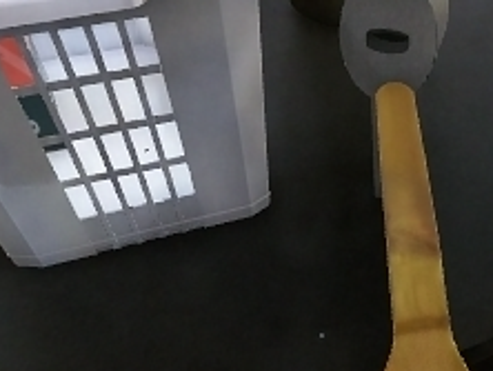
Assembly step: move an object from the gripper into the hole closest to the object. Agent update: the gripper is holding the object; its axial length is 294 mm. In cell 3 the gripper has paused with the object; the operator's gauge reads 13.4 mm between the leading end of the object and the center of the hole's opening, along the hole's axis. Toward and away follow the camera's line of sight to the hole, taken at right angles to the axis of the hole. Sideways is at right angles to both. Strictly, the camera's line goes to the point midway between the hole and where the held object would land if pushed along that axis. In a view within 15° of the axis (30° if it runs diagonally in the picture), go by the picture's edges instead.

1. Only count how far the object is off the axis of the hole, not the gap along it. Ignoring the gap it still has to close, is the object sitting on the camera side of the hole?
No

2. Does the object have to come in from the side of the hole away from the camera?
Yes

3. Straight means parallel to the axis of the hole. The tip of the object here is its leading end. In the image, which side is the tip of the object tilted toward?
Left

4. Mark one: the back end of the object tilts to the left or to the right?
right

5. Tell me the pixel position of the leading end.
(393, 89)

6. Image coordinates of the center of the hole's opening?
(387, 41)

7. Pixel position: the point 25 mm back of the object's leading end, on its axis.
(396, 117)

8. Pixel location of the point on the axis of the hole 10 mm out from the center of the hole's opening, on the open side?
(383, 50)

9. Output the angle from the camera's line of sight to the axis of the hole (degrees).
22

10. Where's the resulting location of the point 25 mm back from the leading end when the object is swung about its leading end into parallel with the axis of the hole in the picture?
(383, 113)

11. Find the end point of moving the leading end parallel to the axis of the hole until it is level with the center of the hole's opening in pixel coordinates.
(399, 76)
